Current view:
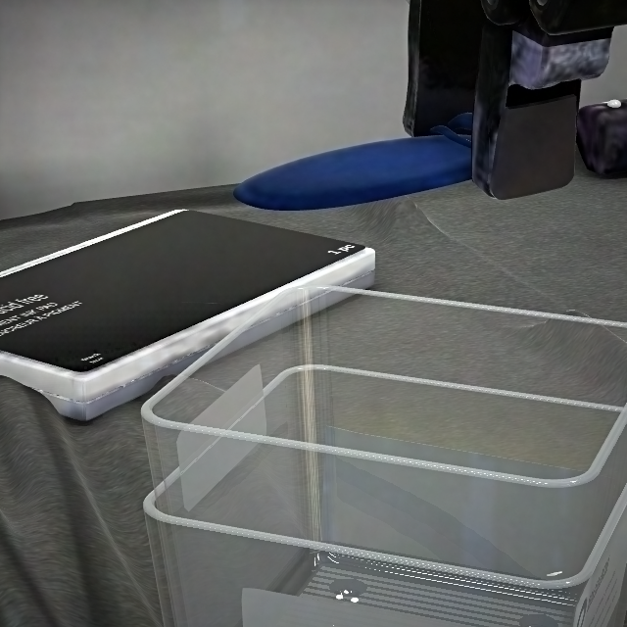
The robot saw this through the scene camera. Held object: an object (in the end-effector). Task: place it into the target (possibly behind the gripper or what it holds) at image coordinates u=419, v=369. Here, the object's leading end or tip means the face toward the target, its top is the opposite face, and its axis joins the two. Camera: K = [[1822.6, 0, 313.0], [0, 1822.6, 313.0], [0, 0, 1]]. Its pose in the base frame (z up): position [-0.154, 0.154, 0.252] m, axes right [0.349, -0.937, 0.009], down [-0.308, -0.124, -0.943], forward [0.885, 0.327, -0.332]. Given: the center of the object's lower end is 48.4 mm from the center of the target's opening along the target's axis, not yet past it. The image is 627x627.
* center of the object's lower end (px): (379, 171)
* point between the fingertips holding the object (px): (483, 152)
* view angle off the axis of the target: 69 degrees
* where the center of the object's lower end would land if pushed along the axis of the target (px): (375, 379)
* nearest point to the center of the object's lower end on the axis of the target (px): (425, 164)
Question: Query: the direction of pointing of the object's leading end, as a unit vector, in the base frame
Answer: [0.18, 0.00, -0.98]
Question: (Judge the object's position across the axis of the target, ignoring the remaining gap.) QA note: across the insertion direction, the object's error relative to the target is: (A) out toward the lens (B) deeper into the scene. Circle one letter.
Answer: A
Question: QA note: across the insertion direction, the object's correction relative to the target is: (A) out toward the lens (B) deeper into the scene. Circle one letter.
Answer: B
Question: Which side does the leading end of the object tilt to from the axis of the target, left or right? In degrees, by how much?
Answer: 3 degrees right
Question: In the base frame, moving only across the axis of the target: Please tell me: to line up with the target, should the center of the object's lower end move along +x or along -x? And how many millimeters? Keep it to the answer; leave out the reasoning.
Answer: 9 mm +x
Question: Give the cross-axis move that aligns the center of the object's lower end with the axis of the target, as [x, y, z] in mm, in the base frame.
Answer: [9.5, -7.4, 0.0]
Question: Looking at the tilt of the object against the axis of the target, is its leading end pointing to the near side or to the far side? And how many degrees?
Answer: 10 degrees to the far side
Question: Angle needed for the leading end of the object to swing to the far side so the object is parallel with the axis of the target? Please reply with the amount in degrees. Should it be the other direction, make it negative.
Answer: -10
